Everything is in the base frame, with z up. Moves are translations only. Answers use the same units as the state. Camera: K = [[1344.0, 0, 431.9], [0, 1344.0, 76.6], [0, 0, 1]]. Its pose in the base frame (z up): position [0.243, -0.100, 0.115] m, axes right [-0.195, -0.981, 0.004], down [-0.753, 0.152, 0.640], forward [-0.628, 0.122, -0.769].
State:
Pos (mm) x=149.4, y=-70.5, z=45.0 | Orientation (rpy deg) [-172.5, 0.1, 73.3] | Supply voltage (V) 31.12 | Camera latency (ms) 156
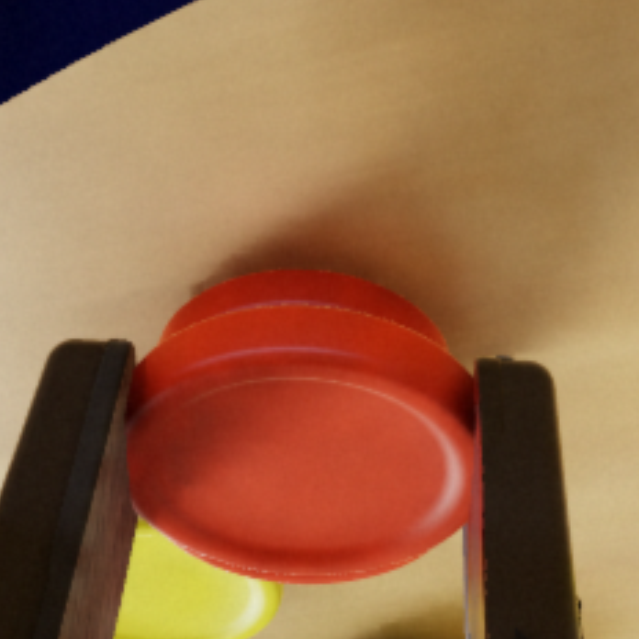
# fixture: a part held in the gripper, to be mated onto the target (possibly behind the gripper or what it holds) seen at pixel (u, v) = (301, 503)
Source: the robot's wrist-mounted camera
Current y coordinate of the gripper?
-70.5 mm
